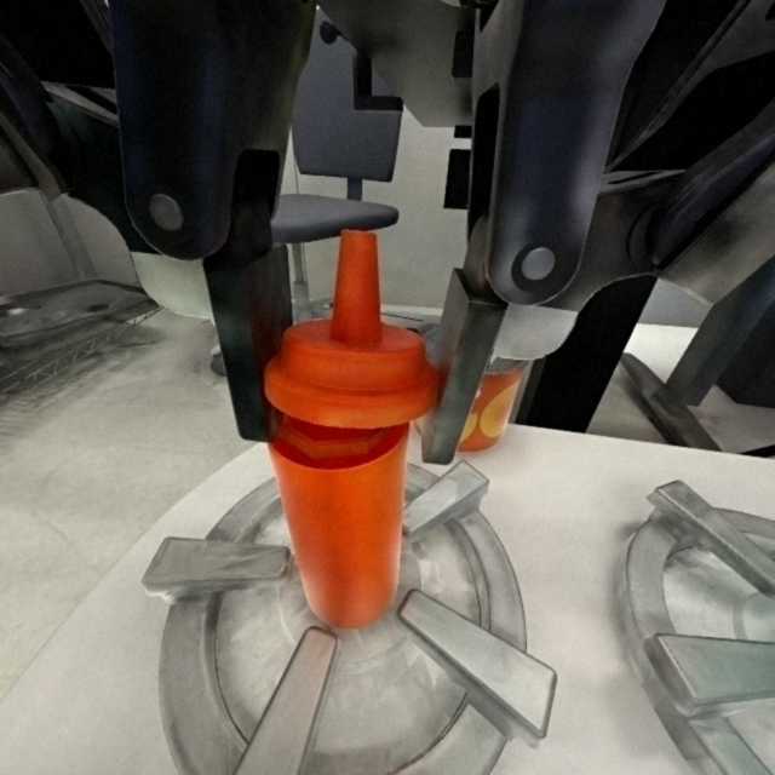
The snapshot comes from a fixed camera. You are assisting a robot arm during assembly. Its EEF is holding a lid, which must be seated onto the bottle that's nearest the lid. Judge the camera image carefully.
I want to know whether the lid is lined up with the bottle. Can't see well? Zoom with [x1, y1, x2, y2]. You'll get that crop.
[130, 150, 580, 600]
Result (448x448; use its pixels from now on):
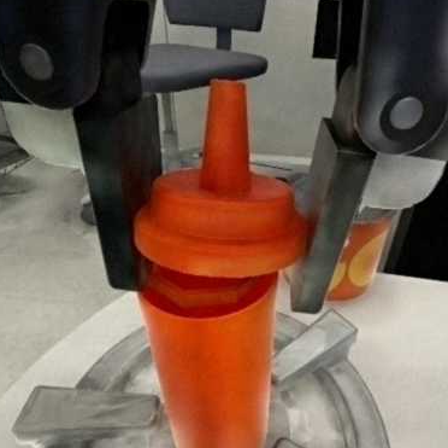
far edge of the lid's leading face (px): (218, 212)

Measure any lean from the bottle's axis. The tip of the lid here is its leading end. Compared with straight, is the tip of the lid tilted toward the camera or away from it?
The tip is tilted 12° toward the camera.

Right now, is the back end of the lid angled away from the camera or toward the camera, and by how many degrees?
Away from the camera, 12 degrees
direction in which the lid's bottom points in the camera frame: [-0.11, 0.92, 0.36]
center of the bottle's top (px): (207, 253)
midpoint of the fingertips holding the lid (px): (221, 273)

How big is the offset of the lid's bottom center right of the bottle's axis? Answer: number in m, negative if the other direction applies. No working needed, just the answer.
0.0035

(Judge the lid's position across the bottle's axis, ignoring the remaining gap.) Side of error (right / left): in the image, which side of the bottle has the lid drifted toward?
Right
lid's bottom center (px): (222, 238)

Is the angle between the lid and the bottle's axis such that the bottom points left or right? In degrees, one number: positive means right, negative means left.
-6

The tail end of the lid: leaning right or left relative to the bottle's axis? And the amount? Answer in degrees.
right, 6 deg
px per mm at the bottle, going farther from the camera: 2.5
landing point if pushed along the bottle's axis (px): (223, 269)

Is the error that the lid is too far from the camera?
No

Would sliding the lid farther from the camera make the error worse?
No
